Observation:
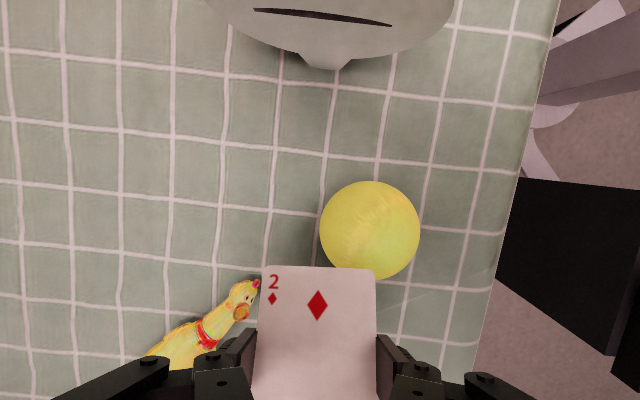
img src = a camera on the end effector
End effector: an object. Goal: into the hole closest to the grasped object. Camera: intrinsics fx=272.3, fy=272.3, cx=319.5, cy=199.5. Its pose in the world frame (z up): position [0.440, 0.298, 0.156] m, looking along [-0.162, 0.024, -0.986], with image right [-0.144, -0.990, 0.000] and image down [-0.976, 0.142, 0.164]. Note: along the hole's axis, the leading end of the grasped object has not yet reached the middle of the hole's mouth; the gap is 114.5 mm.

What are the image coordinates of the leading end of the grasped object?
(319, 267)

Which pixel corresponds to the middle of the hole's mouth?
(323, 15)

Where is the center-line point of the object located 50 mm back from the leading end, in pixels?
(314, 382)

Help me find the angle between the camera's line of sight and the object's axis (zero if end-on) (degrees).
84°

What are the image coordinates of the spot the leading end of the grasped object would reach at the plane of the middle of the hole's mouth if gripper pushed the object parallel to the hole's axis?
(347, 20)

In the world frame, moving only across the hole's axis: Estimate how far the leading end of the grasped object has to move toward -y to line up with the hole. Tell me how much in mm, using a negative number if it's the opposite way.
-10.6

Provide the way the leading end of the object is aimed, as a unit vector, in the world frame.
[0.86, -0.16, -0.49]

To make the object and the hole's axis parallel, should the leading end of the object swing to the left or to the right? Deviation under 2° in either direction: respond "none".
right

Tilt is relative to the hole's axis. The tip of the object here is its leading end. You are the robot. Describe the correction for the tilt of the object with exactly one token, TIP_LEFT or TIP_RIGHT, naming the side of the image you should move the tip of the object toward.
TIP_RIGHT

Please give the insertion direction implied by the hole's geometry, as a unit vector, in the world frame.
[0.97, -0.25, 0.00]

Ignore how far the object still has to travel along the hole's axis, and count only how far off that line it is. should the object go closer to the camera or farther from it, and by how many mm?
closer to the camera, 1.5 mm

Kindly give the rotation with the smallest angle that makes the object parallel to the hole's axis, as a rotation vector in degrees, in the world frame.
[-7, -28, -3]

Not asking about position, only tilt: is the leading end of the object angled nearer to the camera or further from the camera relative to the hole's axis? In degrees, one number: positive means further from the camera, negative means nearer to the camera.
29

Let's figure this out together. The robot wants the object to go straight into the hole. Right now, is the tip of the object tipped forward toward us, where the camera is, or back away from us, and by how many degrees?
Back away from us, 29 degrees.
